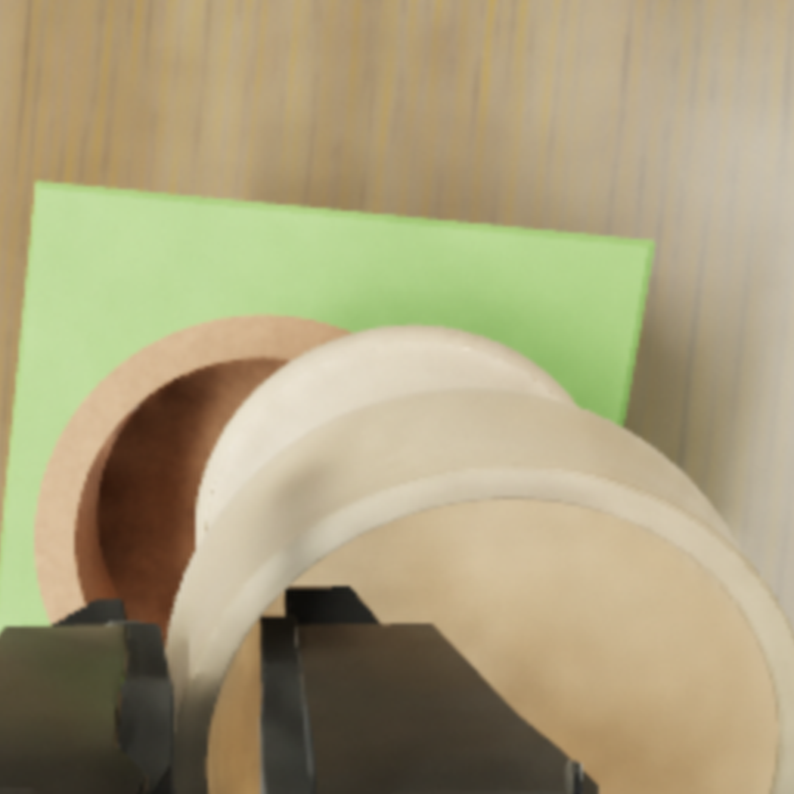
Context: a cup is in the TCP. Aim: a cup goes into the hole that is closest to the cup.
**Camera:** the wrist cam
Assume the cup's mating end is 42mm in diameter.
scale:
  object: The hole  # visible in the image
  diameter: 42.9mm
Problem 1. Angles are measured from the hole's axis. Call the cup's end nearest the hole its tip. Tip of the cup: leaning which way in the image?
Left
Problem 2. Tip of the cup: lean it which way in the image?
Right
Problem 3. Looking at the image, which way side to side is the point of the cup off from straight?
Left
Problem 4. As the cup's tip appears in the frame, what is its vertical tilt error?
Tip tilted up
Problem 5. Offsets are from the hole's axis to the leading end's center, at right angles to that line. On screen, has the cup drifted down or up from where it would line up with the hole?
Up
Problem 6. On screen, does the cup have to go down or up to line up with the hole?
Down
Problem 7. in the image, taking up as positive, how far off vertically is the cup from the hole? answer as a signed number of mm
+5.1 mm
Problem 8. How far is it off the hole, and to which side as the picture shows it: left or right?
14.6 mm to the right
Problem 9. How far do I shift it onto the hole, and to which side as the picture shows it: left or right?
14.6 mm to the left
